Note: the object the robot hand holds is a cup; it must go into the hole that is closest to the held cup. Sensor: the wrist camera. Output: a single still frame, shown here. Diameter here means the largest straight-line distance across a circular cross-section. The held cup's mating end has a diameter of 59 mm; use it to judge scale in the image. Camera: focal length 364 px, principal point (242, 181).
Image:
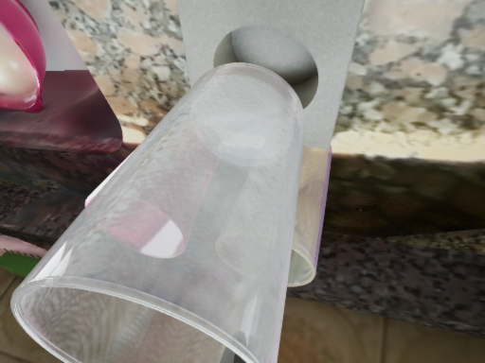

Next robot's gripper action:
Swing the cup's rear end 10 deg further from the camera, pivoting on its leading end. Move the cup 11.3 mm further from the camera. Then push it straight in.
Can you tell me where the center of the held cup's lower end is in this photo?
(246, 117)
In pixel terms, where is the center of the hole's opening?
(264, 76)
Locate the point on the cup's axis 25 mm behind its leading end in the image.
(232, 148)
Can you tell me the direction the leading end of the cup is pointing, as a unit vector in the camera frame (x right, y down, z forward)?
[0.24, -0.66, 0.71]
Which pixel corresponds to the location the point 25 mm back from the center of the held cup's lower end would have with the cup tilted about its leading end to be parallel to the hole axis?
(228, 155)
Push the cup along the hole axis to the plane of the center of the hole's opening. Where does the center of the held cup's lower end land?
(271, 61)
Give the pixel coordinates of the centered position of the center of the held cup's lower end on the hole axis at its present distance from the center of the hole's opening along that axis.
(238, 131)
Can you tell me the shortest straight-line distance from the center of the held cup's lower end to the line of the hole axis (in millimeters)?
11.3
